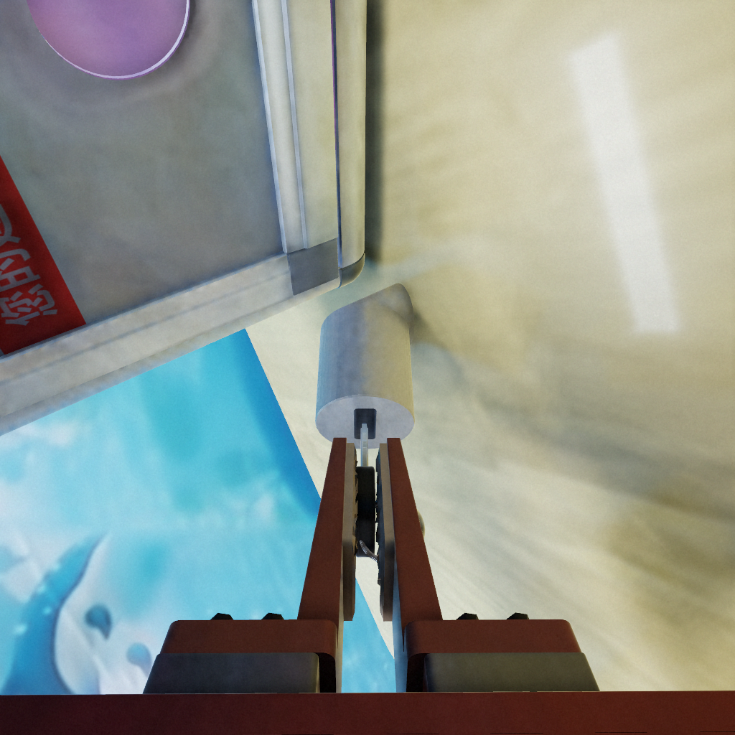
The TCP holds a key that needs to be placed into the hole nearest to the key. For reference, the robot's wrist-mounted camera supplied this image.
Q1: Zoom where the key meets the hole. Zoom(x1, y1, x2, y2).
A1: zoom(210, 380, 460, 630)
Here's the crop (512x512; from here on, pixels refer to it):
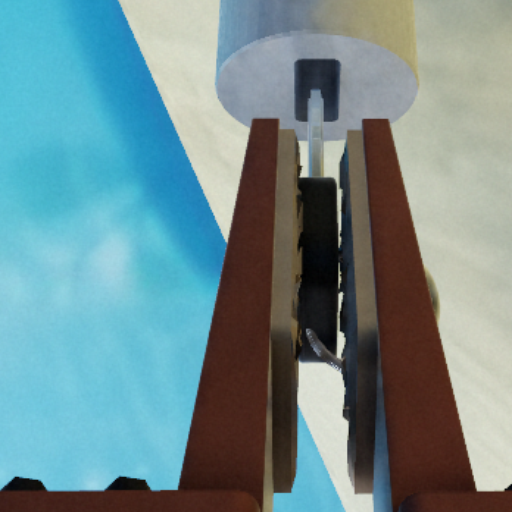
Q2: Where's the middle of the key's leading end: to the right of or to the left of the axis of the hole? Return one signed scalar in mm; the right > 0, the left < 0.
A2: -0.2
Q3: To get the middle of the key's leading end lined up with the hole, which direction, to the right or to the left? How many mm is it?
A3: right, 0.2 mm
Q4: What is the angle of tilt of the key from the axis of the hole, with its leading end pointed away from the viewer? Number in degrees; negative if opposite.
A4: 19
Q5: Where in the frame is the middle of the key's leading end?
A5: (315, 91)
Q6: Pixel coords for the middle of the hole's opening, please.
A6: (317, 91)
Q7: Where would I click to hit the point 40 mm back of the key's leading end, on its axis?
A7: (317, 299)
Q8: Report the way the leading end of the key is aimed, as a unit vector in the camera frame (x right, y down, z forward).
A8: [-0.01, -0.55, 0.83]
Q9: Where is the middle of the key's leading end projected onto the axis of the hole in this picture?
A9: (317, 93)
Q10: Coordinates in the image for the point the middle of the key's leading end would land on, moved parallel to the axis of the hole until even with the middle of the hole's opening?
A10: (315, 89)
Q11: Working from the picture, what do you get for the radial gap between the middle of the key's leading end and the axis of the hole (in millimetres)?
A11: 0.7 mm
